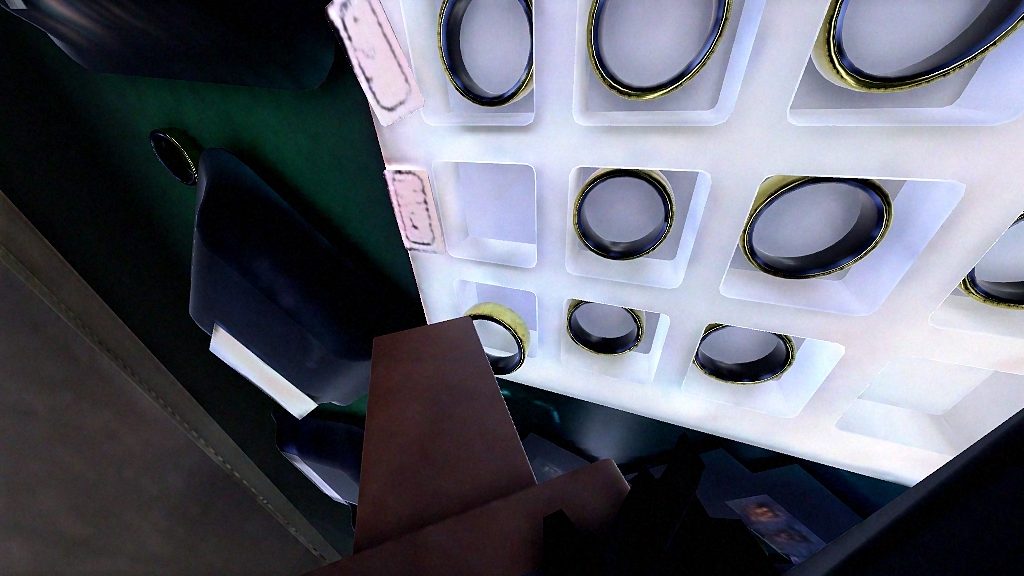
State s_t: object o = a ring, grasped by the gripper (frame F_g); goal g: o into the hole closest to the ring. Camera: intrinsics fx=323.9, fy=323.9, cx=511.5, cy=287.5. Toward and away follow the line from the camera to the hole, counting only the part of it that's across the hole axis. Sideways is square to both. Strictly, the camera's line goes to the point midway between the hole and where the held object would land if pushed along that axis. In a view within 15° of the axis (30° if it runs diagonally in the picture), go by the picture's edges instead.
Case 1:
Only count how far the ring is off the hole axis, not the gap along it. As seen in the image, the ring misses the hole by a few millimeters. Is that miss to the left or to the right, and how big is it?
To the right, 1.9 mm
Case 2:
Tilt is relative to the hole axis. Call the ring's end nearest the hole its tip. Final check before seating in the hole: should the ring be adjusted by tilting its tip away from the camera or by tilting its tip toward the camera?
It should be adjusted by tilting its tip 6° toward the camera.
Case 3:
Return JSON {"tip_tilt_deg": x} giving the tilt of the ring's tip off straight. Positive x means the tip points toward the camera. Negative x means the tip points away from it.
{"tip_tilt_deg": -6}
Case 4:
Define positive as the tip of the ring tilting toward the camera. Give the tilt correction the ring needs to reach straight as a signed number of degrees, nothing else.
6
